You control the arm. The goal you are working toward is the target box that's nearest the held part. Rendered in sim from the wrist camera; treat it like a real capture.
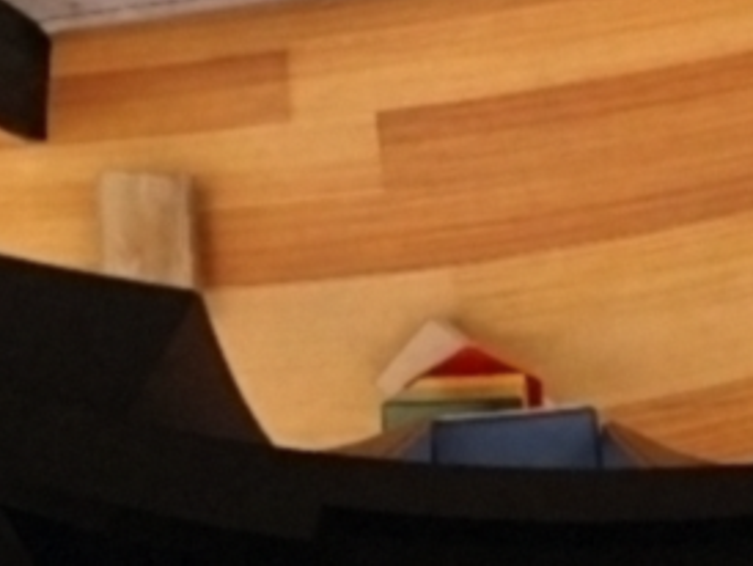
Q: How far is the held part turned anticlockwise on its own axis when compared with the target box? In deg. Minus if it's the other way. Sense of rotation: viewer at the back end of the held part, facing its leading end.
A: 2

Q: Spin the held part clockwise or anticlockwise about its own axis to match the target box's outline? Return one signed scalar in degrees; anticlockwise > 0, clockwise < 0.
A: -2

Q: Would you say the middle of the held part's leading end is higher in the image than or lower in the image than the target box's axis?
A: Lower

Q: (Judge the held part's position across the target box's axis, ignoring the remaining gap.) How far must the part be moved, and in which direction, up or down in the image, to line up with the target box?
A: 2.0 mm up

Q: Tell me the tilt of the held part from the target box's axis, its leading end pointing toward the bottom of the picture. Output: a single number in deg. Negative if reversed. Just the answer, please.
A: 6

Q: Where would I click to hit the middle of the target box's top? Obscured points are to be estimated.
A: [454, 466]

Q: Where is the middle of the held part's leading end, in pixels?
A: [519, 483]

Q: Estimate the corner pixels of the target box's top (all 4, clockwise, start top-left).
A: [379, 402], [522, 397], [530, 526], [388, 530]

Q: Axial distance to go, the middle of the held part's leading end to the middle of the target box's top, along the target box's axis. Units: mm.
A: Hard to tell from nearly end-on: roughly 0 to 12 mm. A side view would settle it.

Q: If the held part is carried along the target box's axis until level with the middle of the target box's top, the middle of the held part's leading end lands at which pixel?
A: [519, 476]
